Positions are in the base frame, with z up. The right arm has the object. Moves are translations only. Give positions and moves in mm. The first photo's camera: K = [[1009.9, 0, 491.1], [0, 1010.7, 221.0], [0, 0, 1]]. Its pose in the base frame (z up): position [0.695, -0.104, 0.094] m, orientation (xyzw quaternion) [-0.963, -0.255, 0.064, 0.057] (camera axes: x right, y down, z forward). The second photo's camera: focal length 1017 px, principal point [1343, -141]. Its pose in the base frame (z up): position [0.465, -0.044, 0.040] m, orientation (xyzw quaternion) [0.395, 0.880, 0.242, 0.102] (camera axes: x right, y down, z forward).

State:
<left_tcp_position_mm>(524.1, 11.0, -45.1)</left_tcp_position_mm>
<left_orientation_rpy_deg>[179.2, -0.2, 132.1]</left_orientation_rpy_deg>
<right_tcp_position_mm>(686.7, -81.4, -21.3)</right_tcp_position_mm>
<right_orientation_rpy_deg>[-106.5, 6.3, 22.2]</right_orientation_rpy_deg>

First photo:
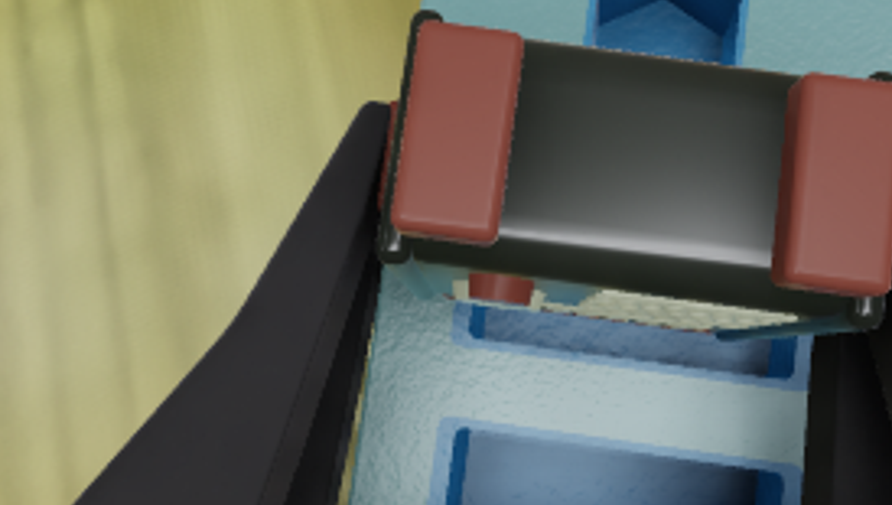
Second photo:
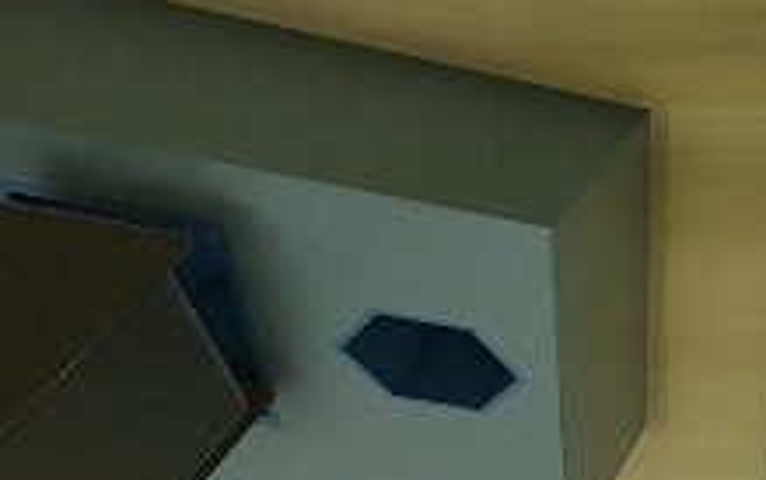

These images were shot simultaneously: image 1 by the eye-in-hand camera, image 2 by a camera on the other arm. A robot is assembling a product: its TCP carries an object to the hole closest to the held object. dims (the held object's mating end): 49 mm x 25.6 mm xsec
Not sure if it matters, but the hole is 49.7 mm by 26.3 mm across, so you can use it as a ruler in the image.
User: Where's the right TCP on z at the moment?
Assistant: -21.3

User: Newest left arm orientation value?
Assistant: [179.2, -0.2, 132.1]
